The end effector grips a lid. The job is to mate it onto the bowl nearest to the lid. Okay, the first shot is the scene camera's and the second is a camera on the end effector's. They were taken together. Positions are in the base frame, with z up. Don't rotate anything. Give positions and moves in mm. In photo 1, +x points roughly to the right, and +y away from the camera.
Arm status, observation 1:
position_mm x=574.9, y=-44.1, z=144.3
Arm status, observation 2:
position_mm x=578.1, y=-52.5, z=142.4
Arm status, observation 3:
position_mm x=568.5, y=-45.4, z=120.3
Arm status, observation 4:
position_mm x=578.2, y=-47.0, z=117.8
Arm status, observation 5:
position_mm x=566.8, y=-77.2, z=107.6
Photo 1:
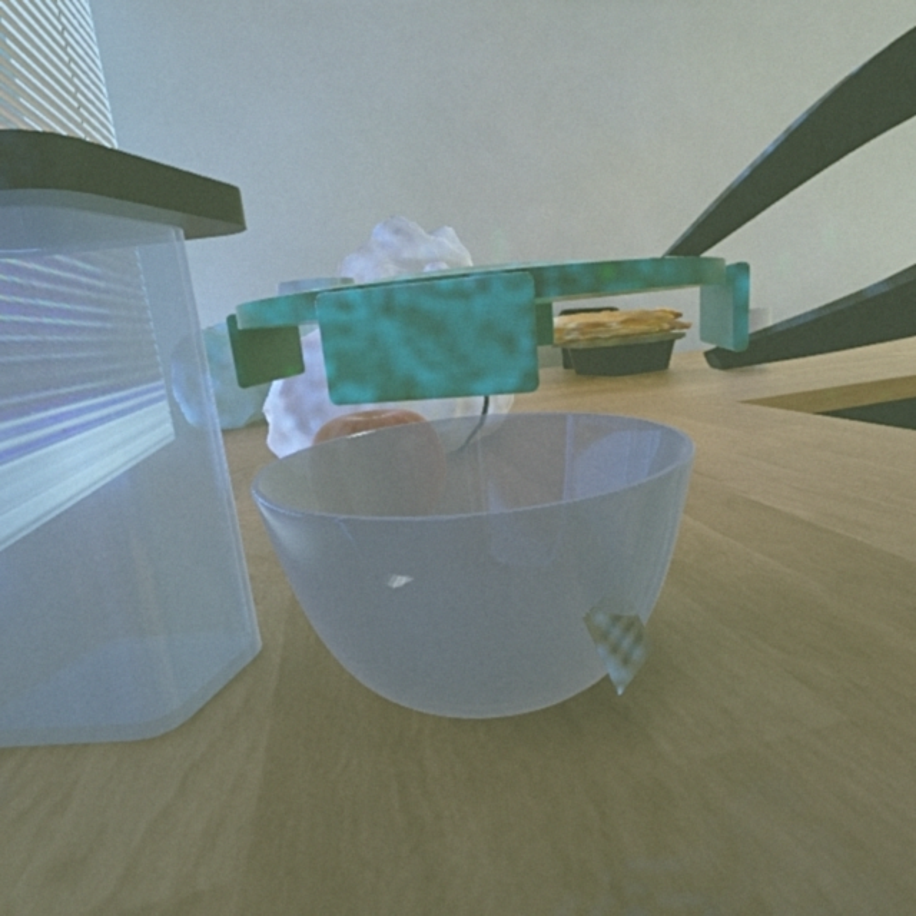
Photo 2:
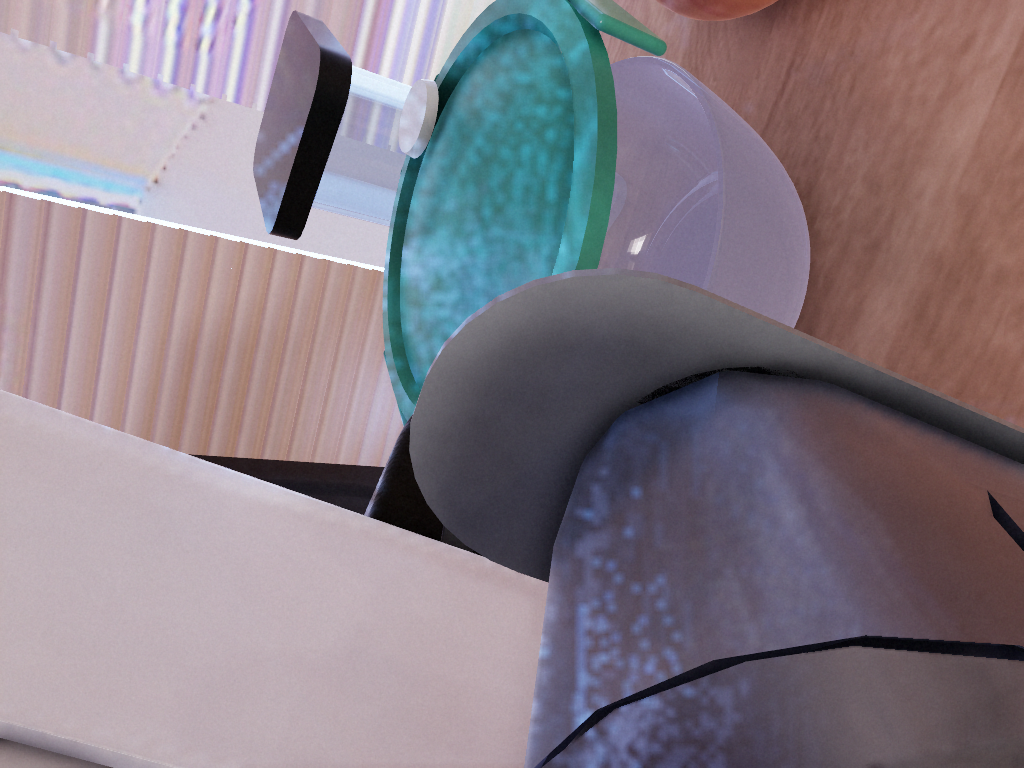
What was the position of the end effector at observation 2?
x=578.1, y=-52.5, z=142.4
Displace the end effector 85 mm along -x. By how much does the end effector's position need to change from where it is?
x=-85.0, y=0.0, z=0.0
